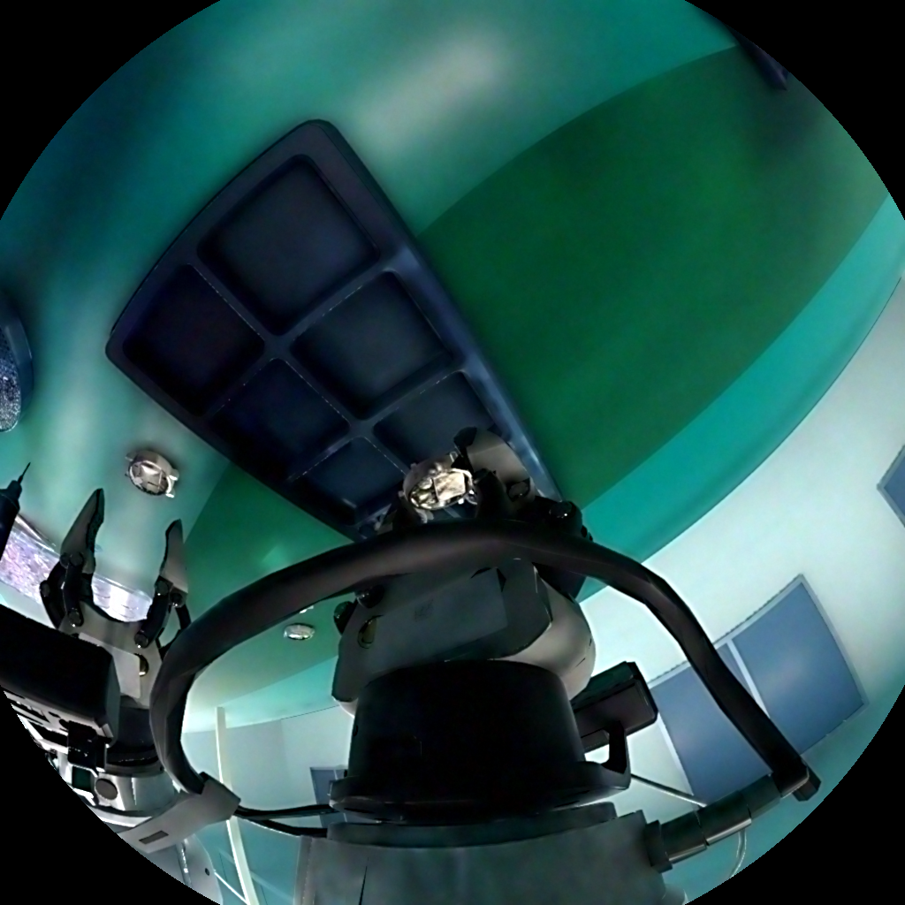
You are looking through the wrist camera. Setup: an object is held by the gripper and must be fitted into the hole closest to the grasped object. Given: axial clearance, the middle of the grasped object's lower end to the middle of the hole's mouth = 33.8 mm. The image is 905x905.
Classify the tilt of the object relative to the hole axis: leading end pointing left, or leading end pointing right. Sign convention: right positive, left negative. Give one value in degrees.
-2
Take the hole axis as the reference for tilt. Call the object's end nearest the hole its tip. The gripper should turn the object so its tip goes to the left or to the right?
So the tip goes to the right.
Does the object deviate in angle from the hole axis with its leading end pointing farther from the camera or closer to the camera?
closer
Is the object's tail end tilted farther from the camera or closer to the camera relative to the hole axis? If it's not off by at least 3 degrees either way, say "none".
farther
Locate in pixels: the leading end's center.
(436, 476)
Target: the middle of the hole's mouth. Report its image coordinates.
(441, 432)
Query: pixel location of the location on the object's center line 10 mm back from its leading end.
(441, 491)
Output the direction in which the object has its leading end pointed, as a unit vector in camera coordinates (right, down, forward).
[-0.31, -0.74, 0.60]
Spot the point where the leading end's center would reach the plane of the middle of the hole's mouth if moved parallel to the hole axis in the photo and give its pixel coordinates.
(423, 436)
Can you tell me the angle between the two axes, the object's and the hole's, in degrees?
9
